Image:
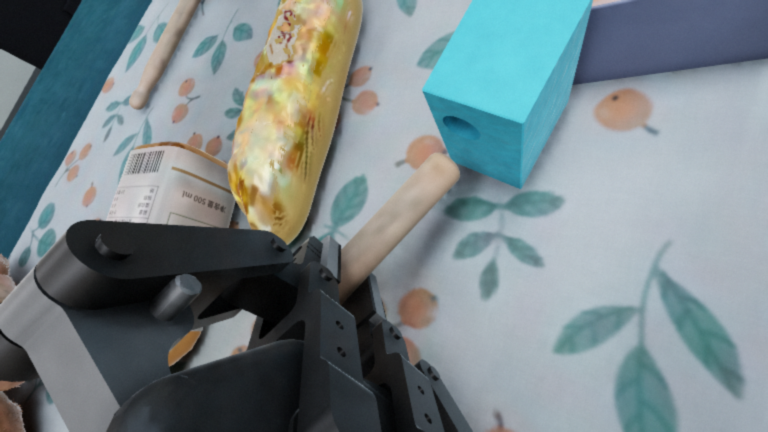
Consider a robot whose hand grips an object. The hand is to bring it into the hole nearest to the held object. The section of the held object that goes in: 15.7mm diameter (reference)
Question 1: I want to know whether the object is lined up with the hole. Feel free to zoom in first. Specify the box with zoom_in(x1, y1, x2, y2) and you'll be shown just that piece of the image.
zoom_in(340, 60, 580, 300)
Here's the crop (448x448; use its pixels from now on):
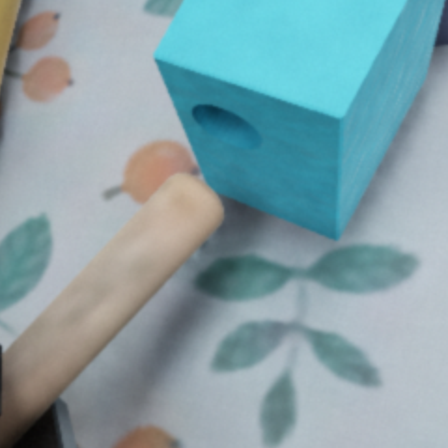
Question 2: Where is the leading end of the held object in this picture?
(207, 188)
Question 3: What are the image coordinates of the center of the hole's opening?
(226, 127)
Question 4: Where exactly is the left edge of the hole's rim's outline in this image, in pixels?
(191, 109)
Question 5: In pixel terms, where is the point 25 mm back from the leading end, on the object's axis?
(132, 267)
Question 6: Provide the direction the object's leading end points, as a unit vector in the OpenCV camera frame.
[0.69, -0.73, 0.05]
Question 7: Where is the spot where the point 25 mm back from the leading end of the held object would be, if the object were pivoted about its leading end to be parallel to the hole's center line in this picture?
(154, 283)
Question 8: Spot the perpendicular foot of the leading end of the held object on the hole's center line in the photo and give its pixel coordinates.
(199, 176)
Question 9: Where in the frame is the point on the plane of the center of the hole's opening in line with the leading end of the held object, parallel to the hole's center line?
(233, 140)
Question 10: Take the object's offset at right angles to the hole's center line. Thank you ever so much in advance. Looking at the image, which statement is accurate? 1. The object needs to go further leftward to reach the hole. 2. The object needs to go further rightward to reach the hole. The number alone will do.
1
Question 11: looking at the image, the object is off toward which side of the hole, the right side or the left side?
the right side
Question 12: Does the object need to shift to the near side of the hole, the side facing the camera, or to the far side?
near
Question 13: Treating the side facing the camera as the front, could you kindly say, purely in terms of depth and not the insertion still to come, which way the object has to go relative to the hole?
Toward the front
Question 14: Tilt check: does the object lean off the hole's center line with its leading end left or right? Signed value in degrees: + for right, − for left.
14
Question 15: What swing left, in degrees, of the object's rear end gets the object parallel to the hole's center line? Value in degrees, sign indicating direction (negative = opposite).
-14
